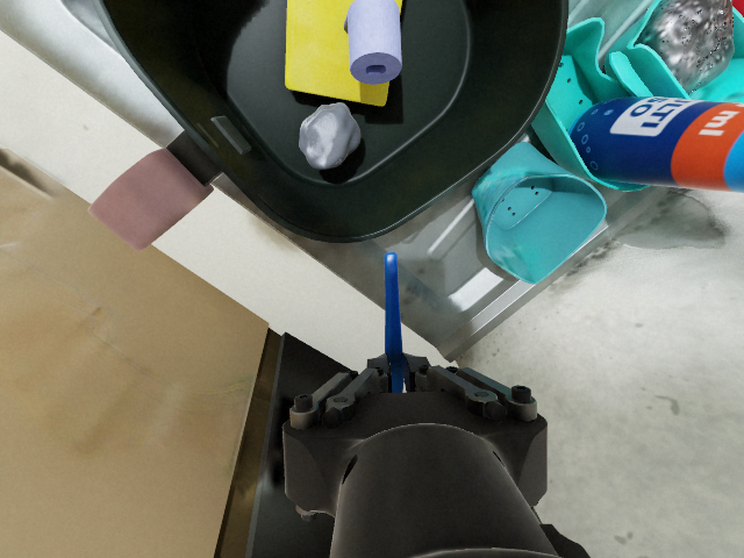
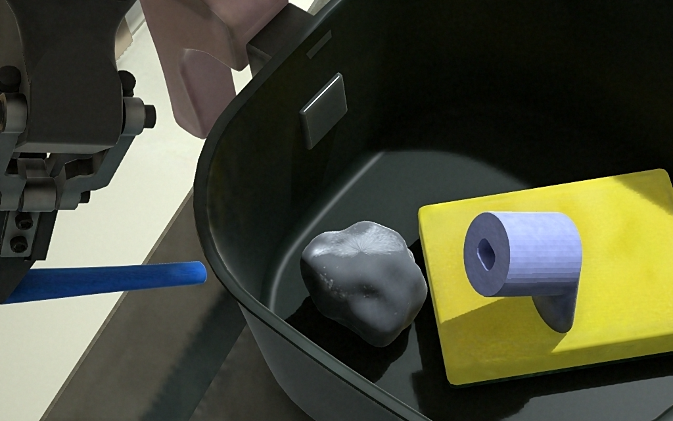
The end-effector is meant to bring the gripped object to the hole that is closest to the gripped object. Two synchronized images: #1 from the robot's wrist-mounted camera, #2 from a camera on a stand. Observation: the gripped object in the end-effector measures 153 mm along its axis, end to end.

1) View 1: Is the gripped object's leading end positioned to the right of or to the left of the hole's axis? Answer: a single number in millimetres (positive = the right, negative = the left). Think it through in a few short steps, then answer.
Leading end at x=390, y=252, hole at x=375, y=69
Gap along the axis ≈ 119.7 mm
Pushed straight in, it lands at x=382, y=72
Its miss has a component of 6.4 px to the right
Scale that way ≈ 1.52 px/mm
Offset = 6.4 / 1.52 = 4.2 mm
Answer: +4.2

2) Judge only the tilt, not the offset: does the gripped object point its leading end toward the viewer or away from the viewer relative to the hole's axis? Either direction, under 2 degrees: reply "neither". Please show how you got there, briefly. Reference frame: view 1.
If it were straight, the gripped object would be seen about 87° from end-on
It's seen about 92° from end-on
Its back end leans 92 - 87 = 5° away from the viewer, so its leading end points toward the viewer
Answer: Toward

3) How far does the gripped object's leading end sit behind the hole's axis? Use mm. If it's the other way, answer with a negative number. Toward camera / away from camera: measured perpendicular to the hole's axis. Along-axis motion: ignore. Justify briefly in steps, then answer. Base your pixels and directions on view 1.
View 1: leading end at x=390, y=252, hole at x=375, y=69
View 2: leading end at x=204, y=272, hole at x=486, y=254
Let g be the gap along the axis, d the offset away from view 1's camera, and s the offset to the right in view 1
s ≈ 4.2 mm
In view 1 it looks 104.0 mm out along the axis: 0.85 g + 0.52 d - 0.01 s = 104.0
In view 2 it looks 5.5 mm across the axis (down is positive): 0.71 d + 0.71 s = 5.5
Solving: g = 120.2 mm, d = 3.5 mm
Answer: +3.5

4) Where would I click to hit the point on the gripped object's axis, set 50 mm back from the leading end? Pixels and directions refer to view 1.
x=393, y=324

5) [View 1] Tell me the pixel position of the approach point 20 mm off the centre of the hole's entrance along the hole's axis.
x=377, y=100

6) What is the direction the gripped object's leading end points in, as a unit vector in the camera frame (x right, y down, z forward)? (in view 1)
[-0.05, -0.99, -0.12]

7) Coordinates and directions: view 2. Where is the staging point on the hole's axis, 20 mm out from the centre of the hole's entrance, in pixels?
x=443, y=254

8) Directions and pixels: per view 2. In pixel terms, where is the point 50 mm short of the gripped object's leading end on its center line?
x=64, y=282

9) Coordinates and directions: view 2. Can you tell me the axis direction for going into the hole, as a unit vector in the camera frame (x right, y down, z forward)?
[0.89, 0.01, 0.46]

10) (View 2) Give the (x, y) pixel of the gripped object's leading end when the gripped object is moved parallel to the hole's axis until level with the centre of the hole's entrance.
x=486, y=268

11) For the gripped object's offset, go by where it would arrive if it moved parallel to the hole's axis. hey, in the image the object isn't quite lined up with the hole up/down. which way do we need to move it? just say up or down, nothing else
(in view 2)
up
